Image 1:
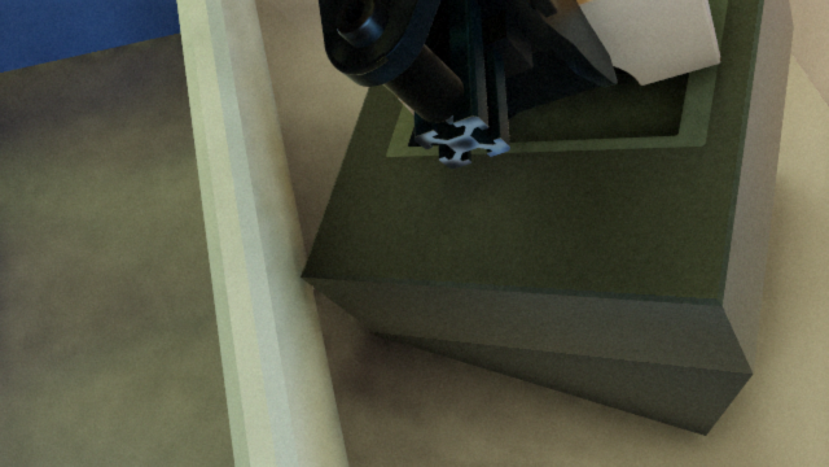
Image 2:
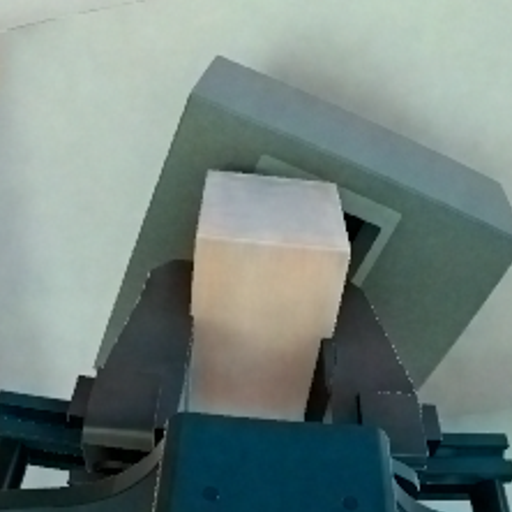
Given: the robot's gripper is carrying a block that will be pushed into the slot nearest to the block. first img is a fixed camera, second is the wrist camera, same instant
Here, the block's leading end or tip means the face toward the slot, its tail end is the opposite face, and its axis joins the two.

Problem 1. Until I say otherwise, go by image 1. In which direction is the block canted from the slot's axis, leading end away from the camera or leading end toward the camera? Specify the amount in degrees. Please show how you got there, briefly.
Leading end at [563, 50]
10 mm back along its center line: [548, 23]
If it were straight, that would be at [547, 19]
The difference has a component of 3.8 px toward the camera
At about 3.31 px/mm, that's 3.8 / 3.31 = 1.1 mm
Its tail end leans asin(1.1 / 10) = 6° that way, so its leading end points away from the camera
Final answer: away, 6°

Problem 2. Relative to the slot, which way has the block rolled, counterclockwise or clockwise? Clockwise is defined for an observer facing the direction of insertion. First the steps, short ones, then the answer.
Across its leading end, its midline runs from [437, 90] to [709, 4]
Matched to the slot, that would run from [440, 60] to [710, 39]
So it's rolled about 16° counterclockwise
Final answer: counterclockwise

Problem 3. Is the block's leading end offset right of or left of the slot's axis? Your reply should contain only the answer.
right

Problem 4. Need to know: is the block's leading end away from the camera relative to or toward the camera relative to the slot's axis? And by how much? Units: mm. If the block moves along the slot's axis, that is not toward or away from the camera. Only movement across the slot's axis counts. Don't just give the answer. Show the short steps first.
Image 1: leading end at [563, 50], slot at [544, 83]
Image 2: leading end at [257, 286], slot at [273, 300]
Let g be the gap along the axis, d the offset away from image 1's camera, and s the offset to the right in image 1
s ≈ 6.8 mm
In image 1 it looks 3.9 mm out along the axis: 0.7 g + 0.71 d - 0.02 s = 3.9
In image 2 it looks -4.4 mm across the axis (right is positive): -0.95 d - 0.32 s = -4.4
Solving: g = 3.4 mm, d = 2.3 mm
Final answer: away, 2.3 mm
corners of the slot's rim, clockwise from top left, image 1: [441, 43], [699, 11], [678, 135], [407, 147]
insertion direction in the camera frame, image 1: [0.47, 0.47, 0.75]
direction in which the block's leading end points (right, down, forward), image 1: [0.46, 0.37, 0.81]
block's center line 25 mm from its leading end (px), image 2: [256, 353]
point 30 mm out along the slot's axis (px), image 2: [258, 380]
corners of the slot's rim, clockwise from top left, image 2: [264, 176], [382, 228], [279, 397], [180, 359]
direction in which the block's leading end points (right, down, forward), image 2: [0.04, -0.49, 0.87]
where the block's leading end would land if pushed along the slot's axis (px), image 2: [259, 279]
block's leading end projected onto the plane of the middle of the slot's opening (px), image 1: [568, 60]

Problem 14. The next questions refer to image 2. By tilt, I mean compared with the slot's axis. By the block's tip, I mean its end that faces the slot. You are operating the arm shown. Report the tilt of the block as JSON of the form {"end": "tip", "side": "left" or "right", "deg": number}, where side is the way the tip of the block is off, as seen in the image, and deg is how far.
{"end": "tip", "side": "left", "deg": 7}

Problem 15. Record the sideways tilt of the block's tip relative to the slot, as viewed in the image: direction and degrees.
Left, 7°

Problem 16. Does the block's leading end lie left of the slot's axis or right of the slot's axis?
left
